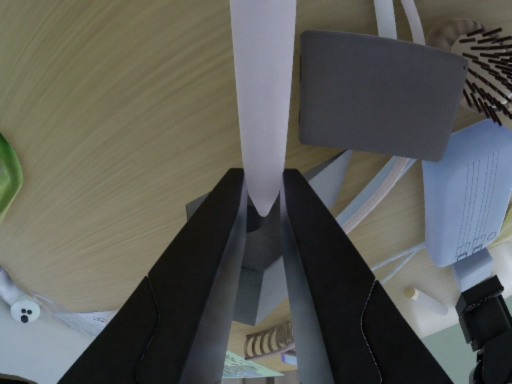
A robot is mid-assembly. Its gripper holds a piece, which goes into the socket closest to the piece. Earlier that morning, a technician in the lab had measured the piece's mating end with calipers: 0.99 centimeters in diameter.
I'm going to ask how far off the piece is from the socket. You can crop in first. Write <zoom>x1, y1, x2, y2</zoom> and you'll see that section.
<zoom>190, 130, 340, 280</zoom>
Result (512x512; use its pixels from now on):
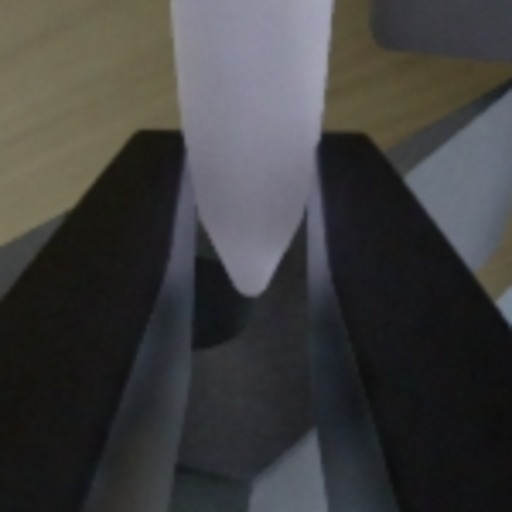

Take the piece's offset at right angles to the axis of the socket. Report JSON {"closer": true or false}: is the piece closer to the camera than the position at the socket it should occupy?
{"closer": false}

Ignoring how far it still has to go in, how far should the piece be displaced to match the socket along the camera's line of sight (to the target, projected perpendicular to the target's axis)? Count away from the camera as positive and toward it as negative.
-1 mm

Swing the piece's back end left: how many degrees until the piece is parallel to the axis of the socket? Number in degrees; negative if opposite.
-4

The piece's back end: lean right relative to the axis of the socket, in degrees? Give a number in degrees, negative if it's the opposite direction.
-4

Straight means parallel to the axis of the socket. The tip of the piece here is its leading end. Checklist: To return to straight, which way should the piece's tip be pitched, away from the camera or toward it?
The tip should be pitched 15° toward the camera.

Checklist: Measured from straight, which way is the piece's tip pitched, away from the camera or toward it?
The tip is pitched 15° away from the camera.
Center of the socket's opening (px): (187, 300)
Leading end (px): (250, 281)
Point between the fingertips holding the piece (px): (266, 156)
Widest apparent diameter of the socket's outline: 133 px
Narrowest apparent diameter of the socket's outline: 94 px
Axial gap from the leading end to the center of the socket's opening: 2 mm
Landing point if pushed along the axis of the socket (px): (248, 299)
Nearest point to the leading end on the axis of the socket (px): (188, 282)
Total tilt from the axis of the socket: 16 degrees
